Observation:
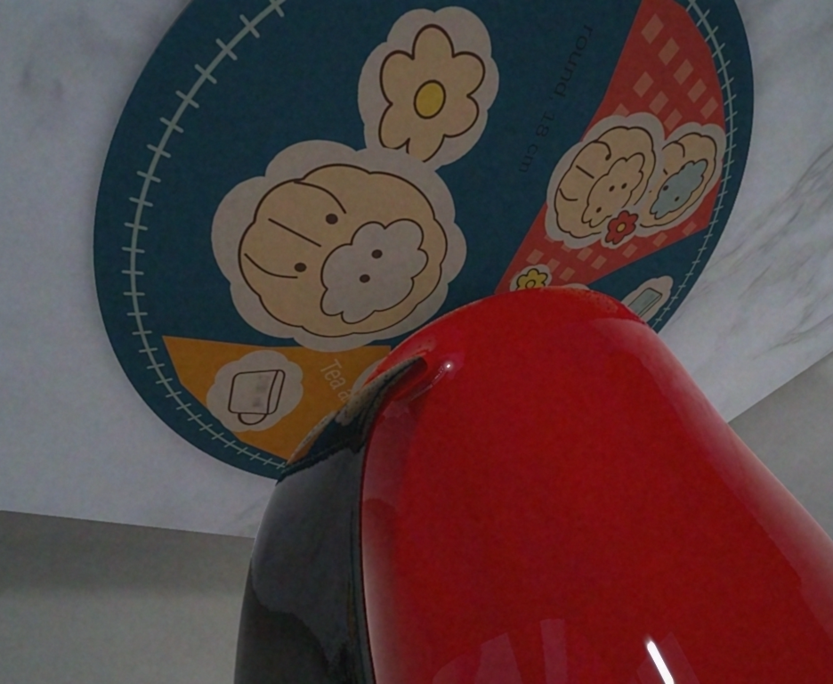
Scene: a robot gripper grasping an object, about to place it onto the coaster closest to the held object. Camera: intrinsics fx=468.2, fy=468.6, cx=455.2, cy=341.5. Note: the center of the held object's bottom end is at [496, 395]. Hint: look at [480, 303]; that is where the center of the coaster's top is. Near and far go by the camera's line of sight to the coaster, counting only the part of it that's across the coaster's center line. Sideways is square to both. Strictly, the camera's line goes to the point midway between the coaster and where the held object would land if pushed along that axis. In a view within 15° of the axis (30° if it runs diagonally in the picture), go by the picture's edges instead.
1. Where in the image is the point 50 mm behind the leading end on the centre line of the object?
[581, 585]
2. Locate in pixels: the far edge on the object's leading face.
[531, 445]
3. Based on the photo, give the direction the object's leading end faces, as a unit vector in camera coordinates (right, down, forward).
[-0.30, -0.72, 0.63]
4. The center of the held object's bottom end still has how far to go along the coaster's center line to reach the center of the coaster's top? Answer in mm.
25.6 mm
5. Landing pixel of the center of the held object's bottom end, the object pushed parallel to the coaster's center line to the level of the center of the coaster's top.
[460, 334]
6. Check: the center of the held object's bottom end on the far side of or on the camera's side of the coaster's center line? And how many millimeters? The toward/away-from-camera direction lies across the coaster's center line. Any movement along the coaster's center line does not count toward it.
Far side, 7.0 mm
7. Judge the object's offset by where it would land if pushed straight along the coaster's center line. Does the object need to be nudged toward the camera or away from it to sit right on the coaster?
Toward it
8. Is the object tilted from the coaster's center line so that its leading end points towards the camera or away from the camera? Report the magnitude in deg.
Towards, 0.9 degrees
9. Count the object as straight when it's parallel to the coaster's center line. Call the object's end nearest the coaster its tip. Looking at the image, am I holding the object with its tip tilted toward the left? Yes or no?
No
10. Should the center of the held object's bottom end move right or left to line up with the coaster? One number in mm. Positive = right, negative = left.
+10.0
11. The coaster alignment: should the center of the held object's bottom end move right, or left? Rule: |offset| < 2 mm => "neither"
Right
